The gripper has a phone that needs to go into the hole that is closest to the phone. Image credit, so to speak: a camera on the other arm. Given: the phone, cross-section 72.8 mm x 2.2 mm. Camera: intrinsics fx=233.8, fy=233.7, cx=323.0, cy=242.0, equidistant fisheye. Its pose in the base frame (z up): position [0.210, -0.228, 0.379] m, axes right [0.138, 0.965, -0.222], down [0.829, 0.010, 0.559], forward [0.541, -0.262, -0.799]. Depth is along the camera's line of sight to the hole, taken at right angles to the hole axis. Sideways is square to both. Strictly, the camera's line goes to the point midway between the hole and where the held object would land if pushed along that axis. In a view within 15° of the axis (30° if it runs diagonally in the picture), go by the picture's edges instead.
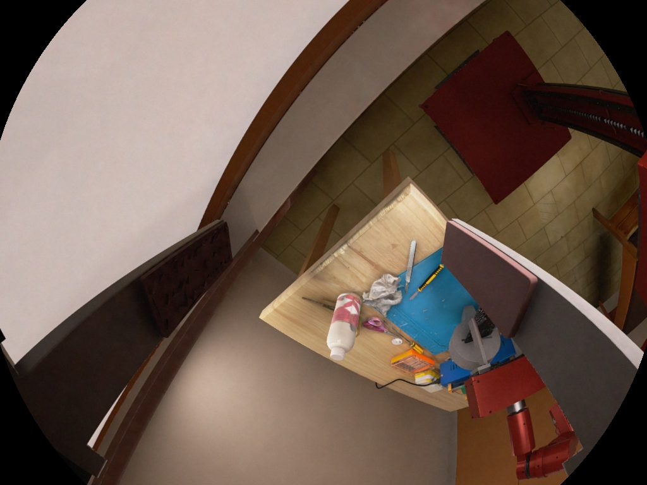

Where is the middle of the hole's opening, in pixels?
[477, 338]
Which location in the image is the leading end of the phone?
[477, 339]
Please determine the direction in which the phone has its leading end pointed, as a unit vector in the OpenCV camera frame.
[0.21, 0.82, 0.54]
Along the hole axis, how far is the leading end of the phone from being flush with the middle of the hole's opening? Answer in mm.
Can't tell exactly at this size: probably 0 to 46 mm. A closer look would settle it.
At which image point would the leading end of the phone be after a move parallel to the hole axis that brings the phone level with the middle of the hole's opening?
[477, 339]
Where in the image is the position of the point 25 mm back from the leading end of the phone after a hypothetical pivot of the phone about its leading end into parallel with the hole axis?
[480, 332]
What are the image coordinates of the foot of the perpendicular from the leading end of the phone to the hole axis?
[477, 338]
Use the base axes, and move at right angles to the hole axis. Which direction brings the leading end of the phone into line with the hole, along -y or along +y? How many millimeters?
Hard to tell from this view: probably between 9.0 mm -y and 2.0 mm +y. I'd look again from closer, or from another side.
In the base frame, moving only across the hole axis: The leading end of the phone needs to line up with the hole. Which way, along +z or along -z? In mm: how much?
Can't tell exactly from this view: probably between 11.0 mm -z and 0.0 mm. A closer look or another angle would help.
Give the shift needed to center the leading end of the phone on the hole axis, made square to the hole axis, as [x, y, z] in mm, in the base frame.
[0.0, -0.7, -1.9]
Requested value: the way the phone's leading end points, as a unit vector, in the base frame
[1.00, 0.07, -0.02]
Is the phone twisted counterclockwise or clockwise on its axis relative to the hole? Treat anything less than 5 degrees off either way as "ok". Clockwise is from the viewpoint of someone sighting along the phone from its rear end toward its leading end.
Counterclockwise
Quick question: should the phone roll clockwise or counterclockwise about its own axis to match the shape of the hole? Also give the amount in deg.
12.8 degrees clockwise
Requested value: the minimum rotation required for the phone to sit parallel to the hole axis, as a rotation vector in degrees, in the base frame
[0, -1, 0]
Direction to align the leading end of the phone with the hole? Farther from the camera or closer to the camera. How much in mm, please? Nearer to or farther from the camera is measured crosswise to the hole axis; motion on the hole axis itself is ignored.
Hard to tell from this view: somewhere between 8.0 mm closer and 4.0 mm farther. A closer look or another angle would help.
